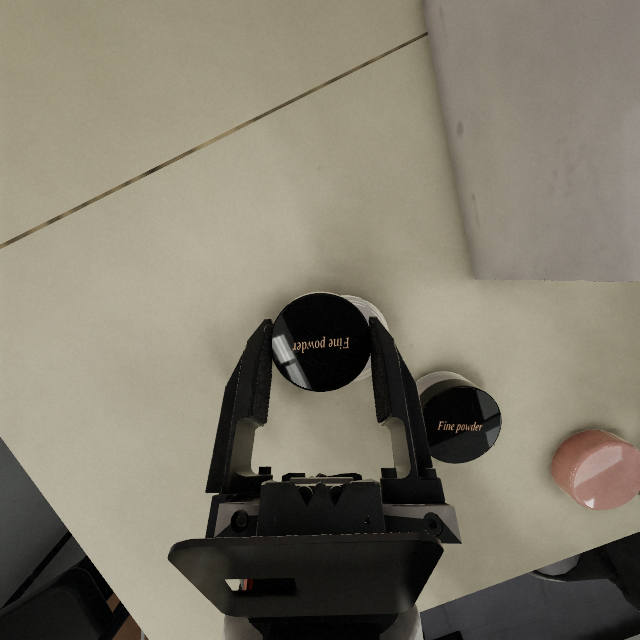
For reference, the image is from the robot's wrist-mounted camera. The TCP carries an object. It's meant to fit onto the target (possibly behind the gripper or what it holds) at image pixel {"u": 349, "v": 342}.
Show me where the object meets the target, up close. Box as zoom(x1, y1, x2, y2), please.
zoom(190, 200, 450, 460)
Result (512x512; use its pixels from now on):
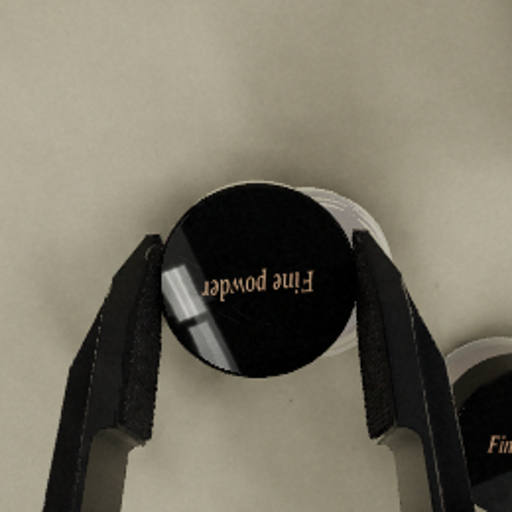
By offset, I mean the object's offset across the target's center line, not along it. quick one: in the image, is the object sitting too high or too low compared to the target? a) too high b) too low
a
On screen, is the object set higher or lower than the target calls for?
higher
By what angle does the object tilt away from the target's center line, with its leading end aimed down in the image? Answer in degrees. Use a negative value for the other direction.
0
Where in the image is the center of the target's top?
(313, 281)
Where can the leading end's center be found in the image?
(257, 273)
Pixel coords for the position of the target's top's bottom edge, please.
(311, 358)
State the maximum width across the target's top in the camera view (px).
165
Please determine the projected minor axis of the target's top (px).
157
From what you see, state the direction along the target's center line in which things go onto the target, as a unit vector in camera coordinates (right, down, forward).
[-0.02, -0.17, 0.99]
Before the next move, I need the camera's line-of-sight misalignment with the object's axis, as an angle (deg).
14
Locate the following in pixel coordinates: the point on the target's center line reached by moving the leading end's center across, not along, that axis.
(316, 286)
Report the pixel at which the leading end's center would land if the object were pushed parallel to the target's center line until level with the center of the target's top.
(256, 268)
